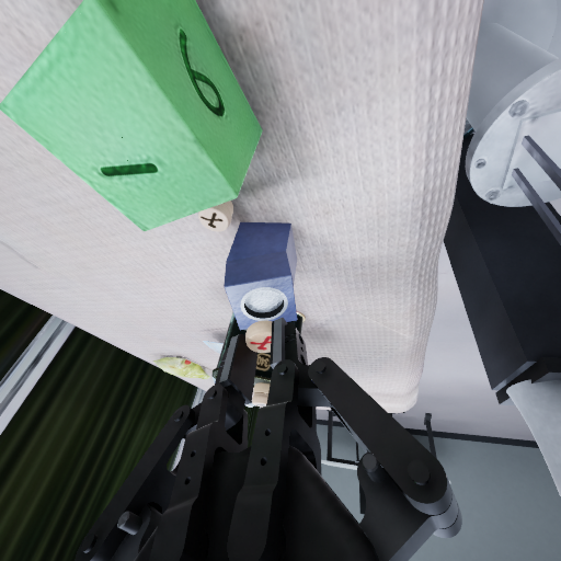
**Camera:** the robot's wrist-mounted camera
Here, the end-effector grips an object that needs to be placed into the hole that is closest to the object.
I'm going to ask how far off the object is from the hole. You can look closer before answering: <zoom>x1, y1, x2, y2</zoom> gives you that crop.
<zoom>210, 260, 320, 370</zoom>
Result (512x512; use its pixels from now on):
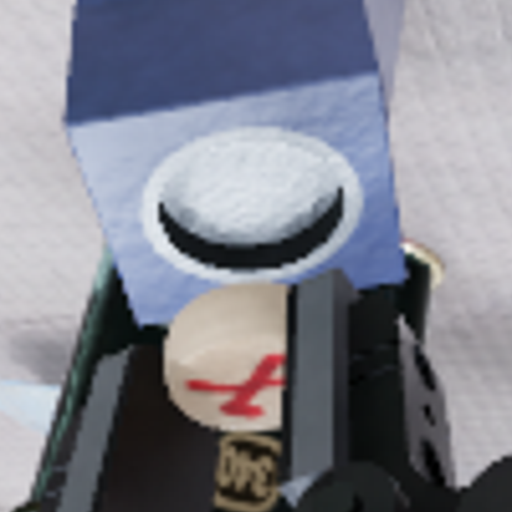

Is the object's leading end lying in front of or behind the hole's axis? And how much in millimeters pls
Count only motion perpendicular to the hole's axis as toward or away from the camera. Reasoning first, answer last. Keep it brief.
Leading end at (251, 328), hole at (252, 210)
Gap along the axis ≈ 20.3 mm
Pushed straight in, it lands at (243, 226)
Its miss has a component of 15.5 px away from the viewer
Scale that way ≈ 4.49 px/mm
Offset = 15.5 / 4.49 = 3.5 mm
So: behind, 3.5 mm

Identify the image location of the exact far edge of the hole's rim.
(257, 271)

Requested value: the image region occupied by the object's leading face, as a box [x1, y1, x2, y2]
[168, 276, 334, 375]

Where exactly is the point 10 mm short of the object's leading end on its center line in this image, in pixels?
(256, 387)

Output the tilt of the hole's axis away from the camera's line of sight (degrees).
45°

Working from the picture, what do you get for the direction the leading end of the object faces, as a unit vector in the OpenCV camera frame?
[-0.11, -0.68, 0.73]

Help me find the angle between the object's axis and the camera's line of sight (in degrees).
54°

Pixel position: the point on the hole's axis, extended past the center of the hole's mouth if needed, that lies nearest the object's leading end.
(261, 311)

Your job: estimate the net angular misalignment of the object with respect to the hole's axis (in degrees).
3°
